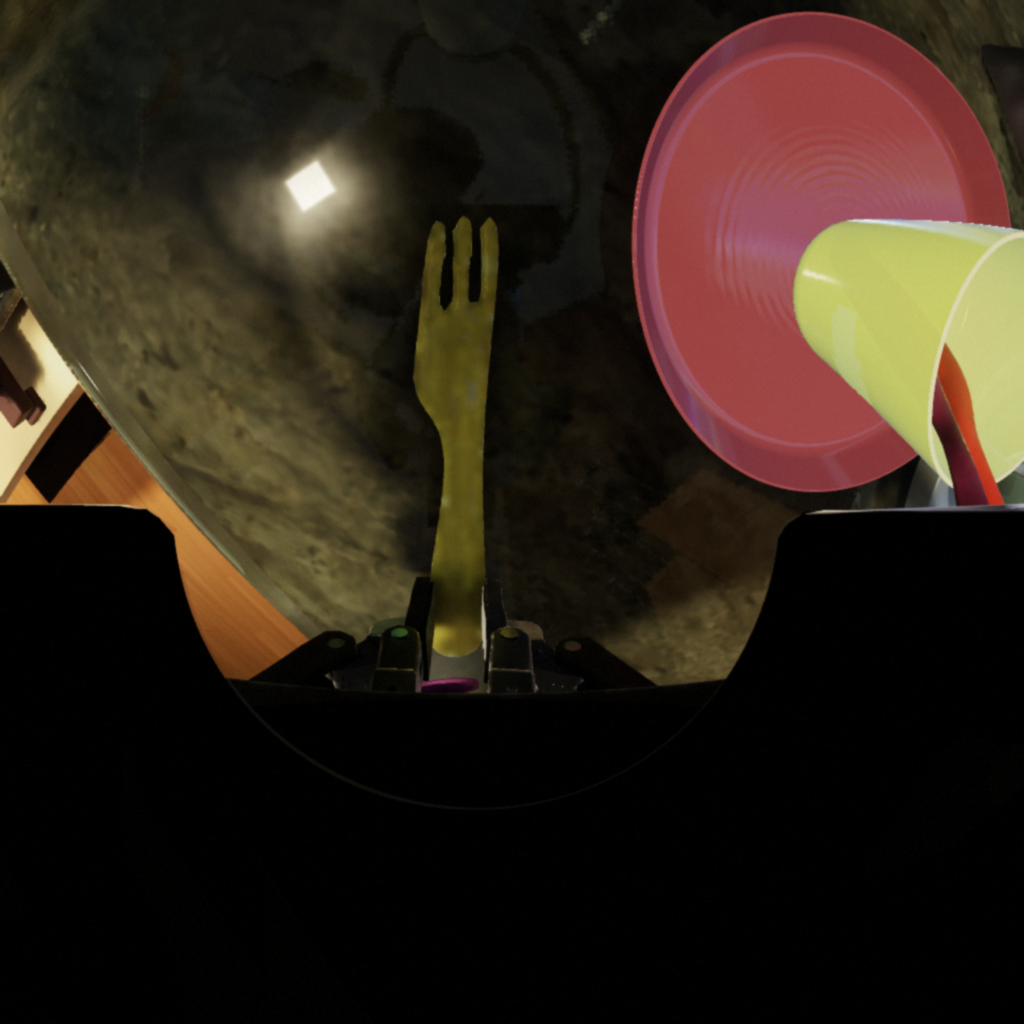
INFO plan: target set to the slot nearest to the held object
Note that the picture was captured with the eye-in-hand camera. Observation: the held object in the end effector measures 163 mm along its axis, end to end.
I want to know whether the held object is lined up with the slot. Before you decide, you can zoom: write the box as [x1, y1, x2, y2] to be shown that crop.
[290, 450, 590, 750]
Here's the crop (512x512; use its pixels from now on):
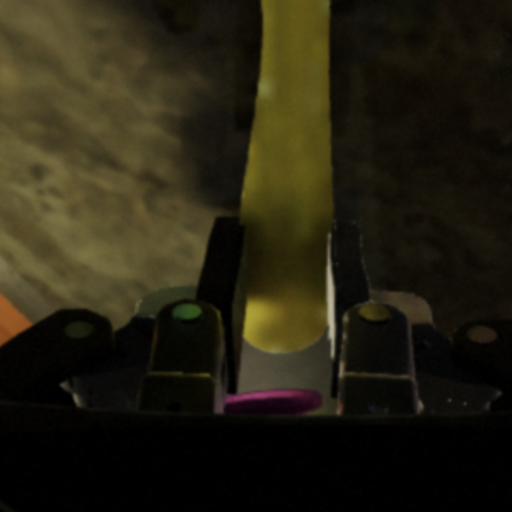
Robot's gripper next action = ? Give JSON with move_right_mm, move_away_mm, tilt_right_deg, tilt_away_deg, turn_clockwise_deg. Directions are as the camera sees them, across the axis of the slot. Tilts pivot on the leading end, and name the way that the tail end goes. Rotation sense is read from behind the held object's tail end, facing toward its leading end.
{"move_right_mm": -8.7, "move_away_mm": -3.7, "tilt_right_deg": -7, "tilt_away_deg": -4, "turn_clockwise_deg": 0}
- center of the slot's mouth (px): (260, 406)
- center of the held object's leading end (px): (283, 350)
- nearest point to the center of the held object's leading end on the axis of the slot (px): (251, 369)
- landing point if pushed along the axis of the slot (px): (291, 388)
